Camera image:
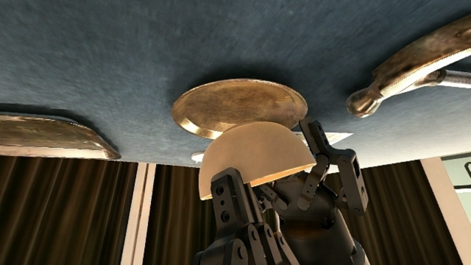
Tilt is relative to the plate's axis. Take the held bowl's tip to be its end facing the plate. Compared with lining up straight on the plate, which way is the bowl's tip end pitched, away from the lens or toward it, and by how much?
Toward the lens, 2°
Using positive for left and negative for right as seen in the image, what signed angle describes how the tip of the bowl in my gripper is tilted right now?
15°
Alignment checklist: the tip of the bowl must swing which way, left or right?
right
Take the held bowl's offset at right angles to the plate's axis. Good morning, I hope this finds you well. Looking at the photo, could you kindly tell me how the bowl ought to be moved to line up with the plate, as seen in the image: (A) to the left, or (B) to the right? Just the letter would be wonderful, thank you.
A
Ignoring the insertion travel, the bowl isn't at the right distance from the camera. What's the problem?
It's too far from the camera.
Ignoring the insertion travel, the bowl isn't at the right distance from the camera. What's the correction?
Bring it closer to the camera.
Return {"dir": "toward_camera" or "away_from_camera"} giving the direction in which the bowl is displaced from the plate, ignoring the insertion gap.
{"dir": "away_from_camera"}
